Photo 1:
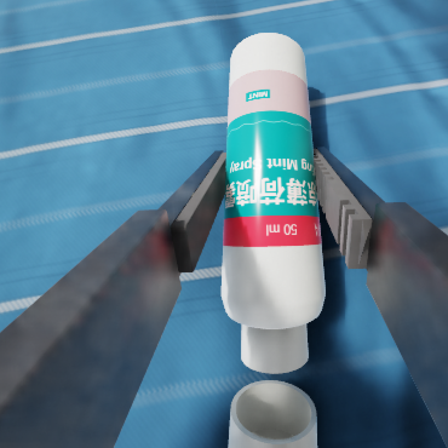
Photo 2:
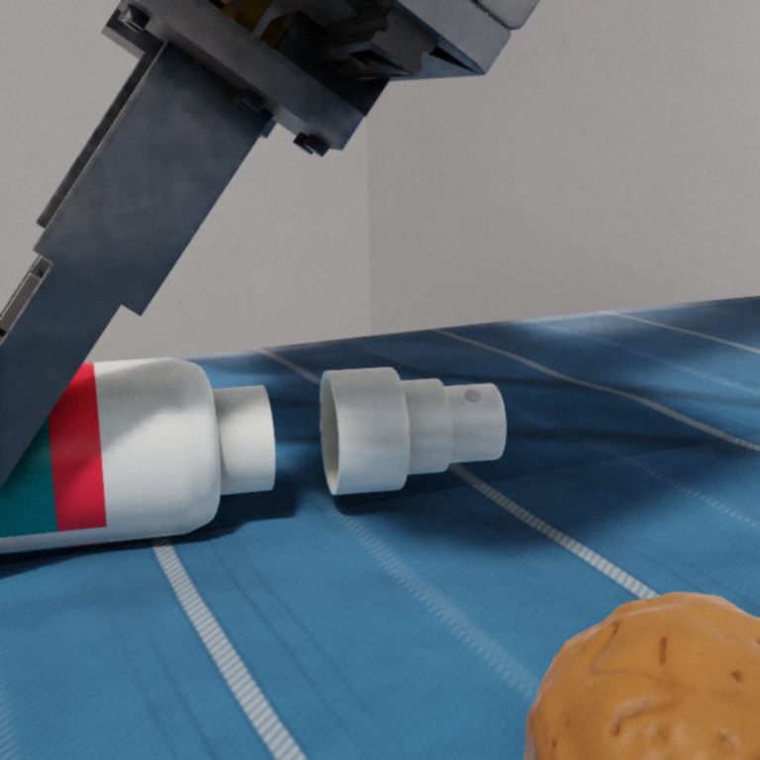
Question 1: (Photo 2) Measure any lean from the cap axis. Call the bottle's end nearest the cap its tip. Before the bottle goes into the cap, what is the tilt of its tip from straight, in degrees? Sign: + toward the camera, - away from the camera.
-3°
